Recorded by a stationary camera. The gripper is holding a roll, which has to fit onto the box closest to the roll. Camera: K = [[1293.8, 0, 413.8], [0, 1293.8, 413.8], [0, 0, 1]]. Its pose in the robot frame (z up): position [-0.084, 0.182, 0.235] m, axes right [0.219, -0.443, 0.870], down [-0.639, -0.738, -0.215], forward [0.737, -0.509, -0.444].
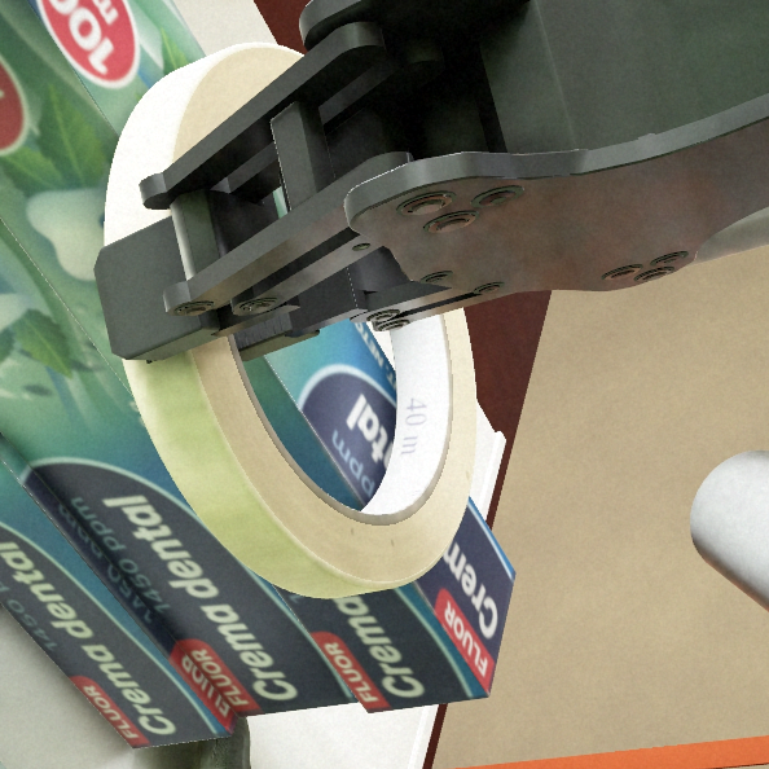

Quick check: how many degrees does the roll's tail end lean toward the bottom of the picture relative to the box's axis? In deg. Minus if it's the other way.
0
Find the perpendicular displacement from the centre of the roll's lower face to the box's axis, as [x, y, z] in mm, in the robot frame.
[8.8, -9.2, 0.0]
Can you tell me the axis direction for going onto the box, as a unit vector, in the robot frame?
[0.00, 0.00, -1.00]
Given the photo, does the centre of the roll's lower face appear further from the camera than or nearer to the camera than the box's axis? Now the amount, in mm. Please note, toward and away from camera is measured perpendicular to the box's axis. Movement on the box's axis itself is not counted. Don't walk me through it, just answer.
nearer, 12.2 mm
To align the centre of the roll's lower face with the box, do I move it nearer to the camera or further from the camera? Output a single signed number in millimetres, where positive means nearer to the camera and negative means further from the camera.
-12.2
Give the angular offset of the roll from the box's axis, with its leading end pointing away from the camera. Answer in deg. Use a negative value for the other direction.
+1
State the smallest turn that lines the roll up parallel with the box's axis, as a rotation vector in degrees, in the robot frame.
[1, 1, 0]
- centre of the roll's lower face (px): (292, 329)
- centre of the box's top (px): (321, 340)
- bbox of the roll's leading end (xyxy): [101, 65, 427, 598]
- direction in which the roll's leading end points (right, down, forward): [-0.86, 0.22, 0.46]
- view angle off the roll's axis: 58°
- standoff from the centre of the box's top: 1.3 mm
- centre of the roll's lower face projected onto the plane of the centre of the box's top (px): (286, 330)
